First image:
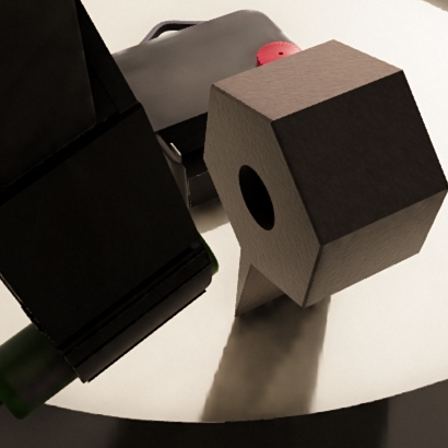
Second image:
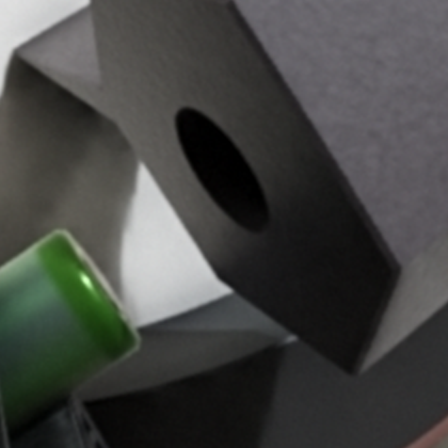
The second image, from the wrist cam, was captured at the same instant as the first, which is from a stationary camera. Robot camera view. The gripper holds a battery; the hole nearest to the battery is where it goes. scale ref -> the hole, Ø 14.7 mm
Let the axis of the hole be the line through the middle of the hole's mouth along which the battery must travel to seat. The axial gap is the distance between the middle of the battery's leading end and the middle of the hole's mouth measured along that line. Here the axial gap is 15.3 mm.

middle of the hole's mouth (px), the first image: (256, 197)
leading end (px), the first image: (200, 242)
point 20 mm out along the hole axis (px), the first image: (171, 233)
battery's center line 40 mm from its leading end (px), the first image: (36, 363)
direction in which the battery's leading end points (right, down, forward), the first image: [0.77, -0.59, 0.25]
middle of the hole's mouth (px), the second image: (221, 171)
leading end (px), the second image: (105, 283)
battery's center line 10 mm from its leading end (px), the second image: (20, 340)
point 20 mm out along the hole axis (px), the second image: (53, 285)
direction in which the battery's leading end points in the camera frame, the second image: [0.82, -0.57, 0.03]
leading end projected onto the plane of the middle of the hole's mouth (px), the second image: (227, 198)
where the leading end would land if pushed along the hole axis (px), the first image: (265, 214)
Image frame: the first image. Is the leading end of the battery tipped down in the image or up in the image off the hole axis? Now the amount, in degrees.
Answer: up, 13°
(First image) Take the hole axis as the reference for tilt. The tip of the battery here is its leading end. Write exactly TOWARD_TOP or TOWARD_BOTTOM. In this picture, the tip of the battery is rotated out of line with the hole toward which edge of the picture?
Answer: TOWARD_TOP
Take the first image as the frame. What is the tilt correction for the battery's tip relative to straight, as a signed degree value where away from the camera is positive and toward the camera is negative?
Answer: +6°
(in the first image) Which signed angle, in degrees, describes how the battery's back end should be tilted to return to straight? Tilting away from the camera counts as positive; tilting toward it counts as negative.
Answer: -6°
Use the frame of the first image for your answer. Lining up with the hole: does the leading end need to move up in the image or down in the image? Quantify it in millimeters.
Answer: up, 3.8 mm
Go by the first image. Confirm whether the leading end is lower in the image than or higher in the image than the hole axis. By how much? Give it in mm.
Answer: lower, 3.8 mm
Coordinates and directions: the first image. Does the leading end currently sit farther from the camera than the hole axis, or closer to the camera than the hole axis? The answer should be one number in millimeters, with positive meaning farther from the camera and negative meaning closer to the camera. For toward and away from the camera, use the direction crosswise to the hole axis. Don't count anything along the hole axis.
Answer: -1.0
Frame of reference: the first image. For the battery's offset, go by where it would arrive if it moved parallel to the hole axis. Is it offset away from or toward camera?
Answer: Toward
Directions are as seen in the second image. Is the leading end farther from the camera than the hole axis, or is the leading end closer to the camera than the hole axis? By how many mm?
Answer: farther, 3.0 mm
